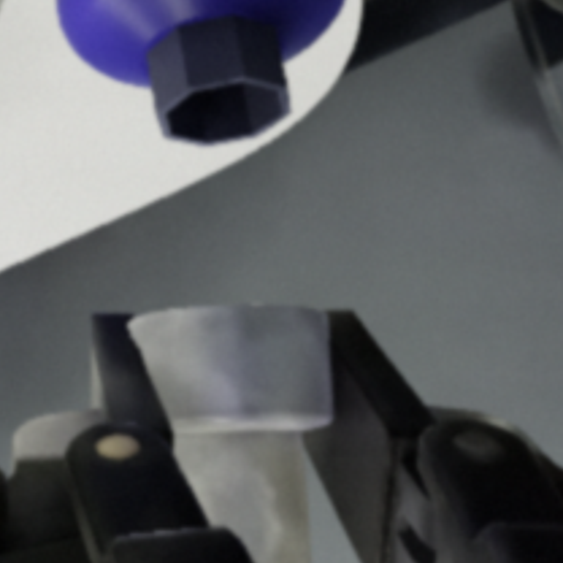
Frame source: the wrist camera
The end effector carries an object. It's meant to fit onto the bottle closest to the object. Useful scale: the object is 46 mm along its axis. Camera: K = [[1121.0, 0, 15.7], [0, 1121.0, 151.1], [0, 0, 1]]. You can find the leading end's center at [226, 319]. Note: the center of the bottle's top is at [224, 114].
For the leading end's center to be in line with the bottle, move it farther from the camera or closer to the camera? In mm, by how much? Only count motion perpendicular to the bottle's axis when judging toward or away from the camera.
7.0 mm farther
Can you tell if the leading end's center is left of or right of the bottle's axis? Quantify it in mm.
5.2 mm left
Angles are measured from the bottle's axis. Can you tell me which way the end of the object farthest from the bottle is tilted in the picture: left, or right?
Left
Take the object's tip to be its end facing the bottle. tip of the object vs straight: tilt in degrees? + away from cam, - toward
-10°
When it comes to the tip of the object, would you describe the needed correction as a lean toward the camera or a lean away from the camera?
Away
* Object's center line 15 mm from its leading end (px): [233, 425]
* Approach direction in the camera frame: [-0.08, -0.88, 0.46]
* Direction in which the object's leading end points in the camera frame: [-0.02, -0.96, 0.28]
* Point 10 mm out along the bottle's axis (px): [234, 168]
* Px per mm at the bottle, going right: 6.2
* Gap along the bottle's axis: 36.9 mm
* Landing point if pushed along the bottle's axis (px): [188, 99]
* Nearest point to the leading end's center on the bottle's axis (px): [263, 328]
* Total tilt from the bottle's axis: 12 degrees
